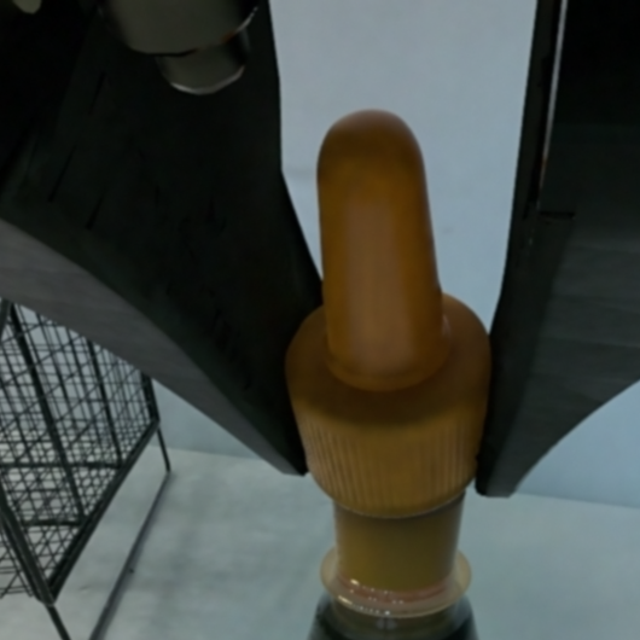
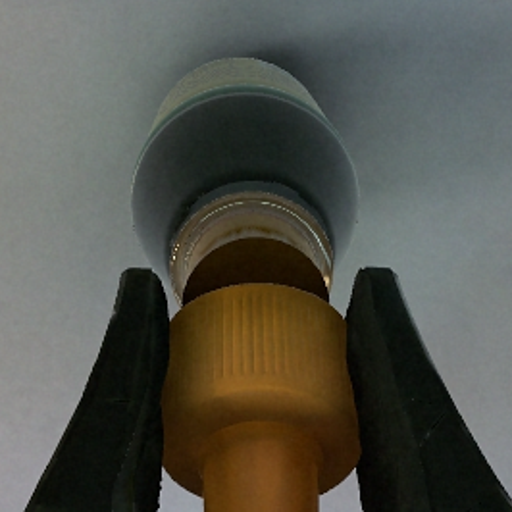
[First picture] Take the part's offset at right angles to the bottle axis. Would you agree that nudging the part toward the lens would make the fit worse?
Yes
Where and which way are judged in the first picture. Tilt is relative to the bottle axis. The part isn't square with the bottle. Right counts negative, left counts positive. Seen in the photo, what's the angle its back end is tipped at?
4.7°
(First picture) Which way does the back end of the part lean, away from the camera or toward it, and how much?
Toward the camera, 25.2 degrees.
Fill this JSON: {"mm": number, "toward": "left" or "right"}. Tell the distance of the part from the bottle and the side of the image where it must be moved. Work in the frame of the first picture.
{"mm": 0.7, "toward": "right"}
